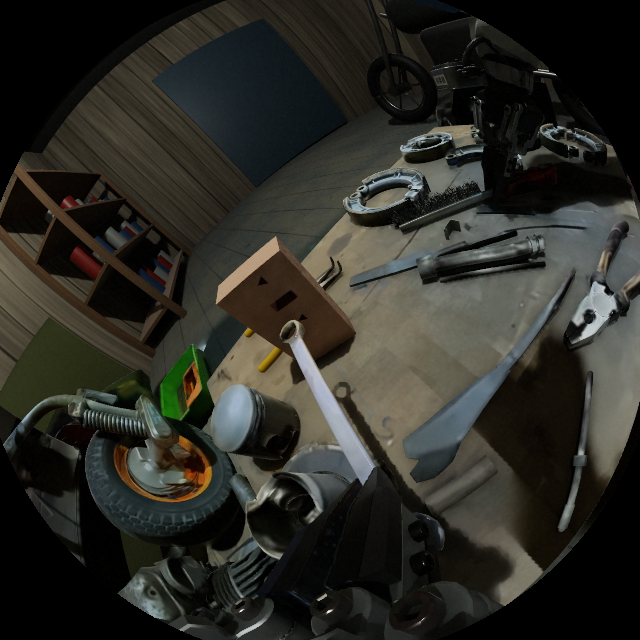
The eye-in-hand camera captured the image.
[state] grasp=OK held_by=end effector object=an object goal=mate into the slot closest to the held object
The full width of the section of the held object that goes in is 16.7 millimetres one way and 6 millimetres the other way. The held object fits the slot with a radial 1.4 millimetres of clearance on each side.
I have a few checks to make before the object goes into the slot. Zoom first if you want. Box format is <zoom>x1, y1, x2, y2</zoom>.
<zoom>200, 260, 360, 420</zoom>
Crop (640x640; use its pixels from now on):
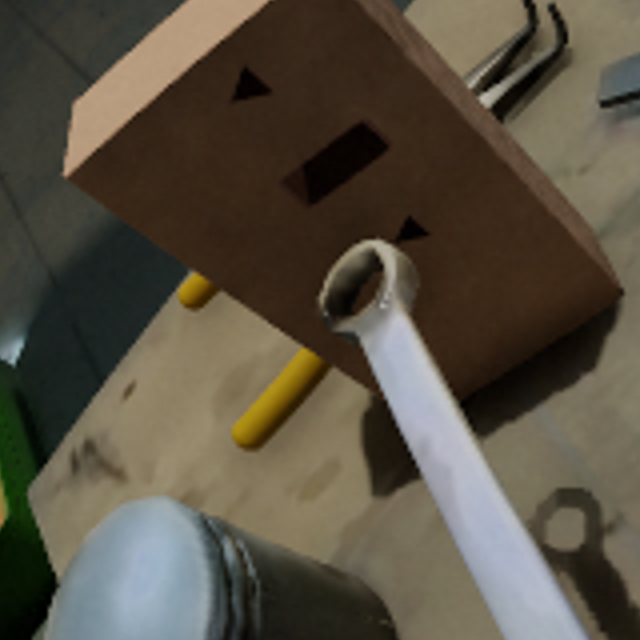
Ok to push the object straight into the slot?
Not yet. Tilt the object's back end 8° left and 6° away from the camera, pivoting on its leading end. Twist it 4° clockwise, as seen from its back end. Then guide it straight in.
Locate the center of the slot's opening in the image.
(335, 164)
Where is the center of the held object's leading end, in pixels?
(353, 263)
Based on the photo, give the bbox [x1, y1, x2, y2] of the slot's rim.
[281, 120, 391, 206]
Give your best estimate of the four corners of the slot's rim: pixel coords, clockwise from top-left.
(281, 181), (362, 120), (391, 148), (311, 206)
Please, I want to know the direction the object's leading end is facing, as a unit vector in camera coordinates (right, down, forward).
[-0.38, -0.54, 0.75]
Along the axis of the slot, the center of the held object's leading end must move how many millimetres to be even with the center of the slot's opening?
26.1 mm
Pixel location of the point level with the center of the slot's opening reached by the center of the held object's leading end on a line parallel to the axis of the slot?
(332, 168)
